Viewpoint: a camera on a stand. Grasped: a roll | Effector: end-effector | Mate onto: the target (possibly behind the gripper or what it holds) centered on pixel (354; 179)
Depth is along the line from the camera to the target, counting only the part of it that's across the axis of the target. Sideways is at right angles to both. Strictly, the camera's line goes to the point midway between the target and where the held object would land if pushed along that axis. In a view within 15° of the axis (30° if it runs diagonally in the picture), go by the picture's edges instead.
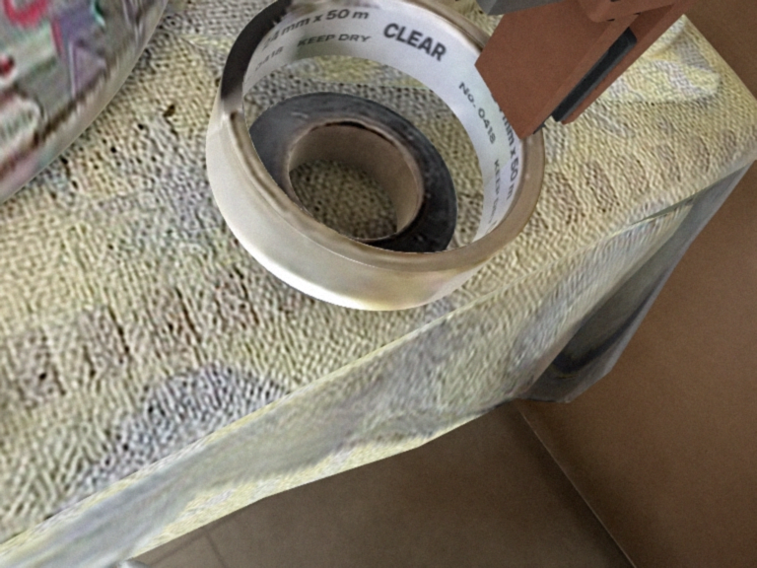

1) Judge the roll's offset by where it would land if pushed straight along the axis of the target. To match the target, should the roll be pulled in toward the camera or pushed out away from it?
Pulled in
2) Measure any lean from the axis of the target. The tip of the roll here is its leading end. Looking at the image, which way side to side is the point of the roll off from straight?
Left
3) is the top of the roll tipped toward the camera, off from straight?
yes
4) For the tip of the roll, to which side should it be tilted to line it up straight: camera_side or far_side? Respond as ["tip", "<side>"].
["tip", "camera_side"]
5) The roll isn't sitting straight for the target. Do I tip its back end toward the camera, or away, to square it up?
Away
